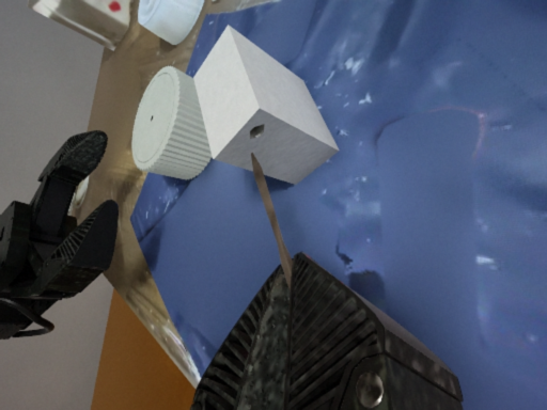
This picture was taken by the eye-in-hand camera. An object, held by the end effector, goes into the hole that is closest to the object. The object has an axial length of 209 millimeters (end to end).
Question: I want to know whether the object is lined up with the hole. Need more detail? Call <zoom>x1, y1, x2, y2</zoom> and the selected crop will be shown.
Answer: <zoom>210, 100, 320, 210</zoom>
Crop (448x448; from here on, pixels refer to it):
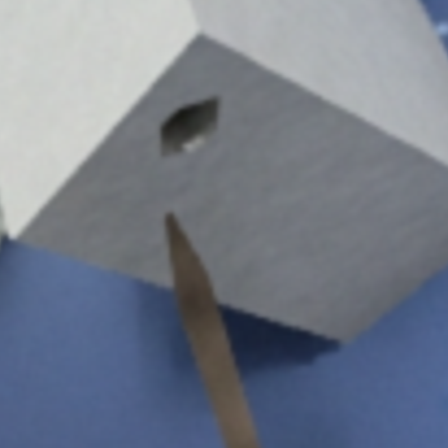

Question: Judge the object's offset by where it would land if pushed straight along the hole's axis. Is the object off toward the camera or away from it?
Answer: away

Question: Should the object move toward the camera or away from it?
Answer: toward

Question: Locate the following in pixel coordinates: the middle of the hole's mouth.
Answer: [189, 127]

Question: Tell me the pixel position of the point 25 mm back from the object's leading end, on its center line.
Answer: [231, 410]

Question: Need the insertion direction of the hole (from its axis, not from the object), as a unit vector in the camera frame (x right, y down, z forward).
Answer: [-0.28, -0.84, 0.46]

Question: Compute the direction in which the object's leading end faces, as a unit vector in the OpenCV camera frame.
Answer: [-0.28, -0.84, 0.47]

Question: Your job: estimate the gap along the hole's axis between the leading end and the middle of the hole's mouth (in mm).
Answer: 4.4 mm

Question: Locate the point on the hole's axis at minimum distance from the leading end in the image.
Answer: [200, 158]
